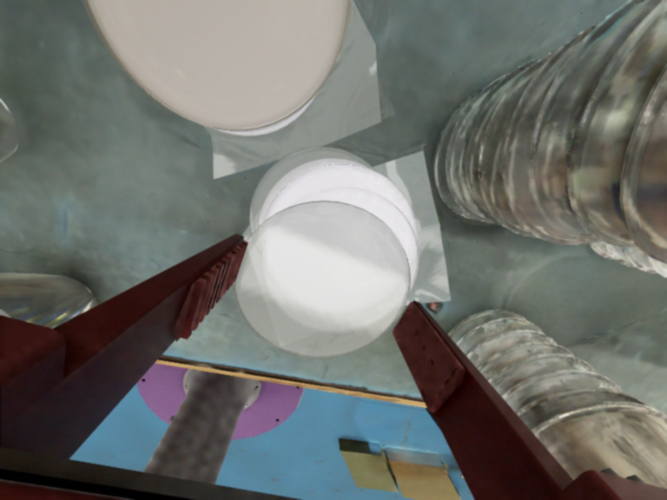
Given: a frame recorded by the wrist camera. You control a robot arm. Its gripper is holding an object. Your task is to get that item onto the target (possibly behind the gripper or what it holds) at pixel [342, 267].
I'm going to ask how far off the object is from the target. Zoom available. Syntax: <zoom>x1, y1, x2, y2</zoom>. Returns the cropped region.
<zoom>120, 120, 430, 430</zoom>
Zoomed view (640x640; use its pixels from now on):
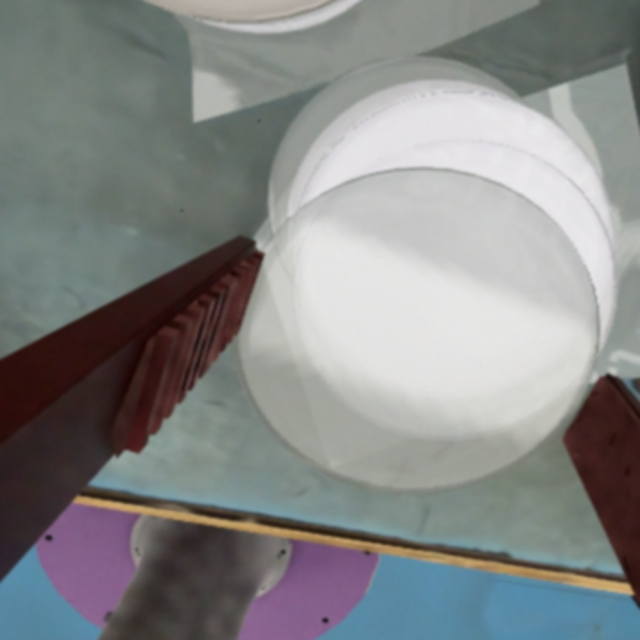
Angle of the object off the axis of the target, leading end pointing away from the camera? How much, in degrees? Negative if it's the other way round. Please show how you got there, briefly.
Leading end at [421, 346]
10 mm back along its center line: [421, 367]
If it were straight, that would be at [422, 367]
The difference has a component of 0.2 px away from the camera
At about 3.99 px/mm, that's 0.2 / 3.99 = 0.1 mm
Its tail end leans asin(0.1 / 10) = 1° that way, so its leading end points toward the camera
Final answer: -1
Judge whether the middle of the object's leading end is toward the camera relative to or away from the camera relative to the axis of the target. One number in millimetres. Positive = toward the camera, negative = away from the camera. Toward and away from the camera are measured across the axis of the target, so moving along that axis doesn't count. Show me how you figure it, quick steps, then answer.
Leading end at [421, 346], target at [458, 305]
Gap along the axis ≈ 9.9 mm
Pushed straight on, it lands at [420, 329]
Its miss has a component of 16.7 px away from the camera
Scale that way ≈ 3.5 px/mm
Offset = 16.7 / 3.5 = 4.8 mm
Final answer: -4.8
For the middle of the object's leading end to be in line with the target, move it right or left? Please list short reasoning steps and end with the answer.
Leading end at [421, 346], target at [458, 305]
Gap along the axis ≈ 9.9 mm
Pushed straight on, it lands at [420, 329]
Its miss has a component of 42.3 px left
Scale that way ≈ 3.81 px/mm
Offset = 42.3 / 3.81 = 11.1 mm
Final answer: right
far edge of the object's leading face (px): [447, 487]
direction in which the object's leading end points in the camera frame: [-0.06, -0.31, 0.95]
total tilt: 1 deg
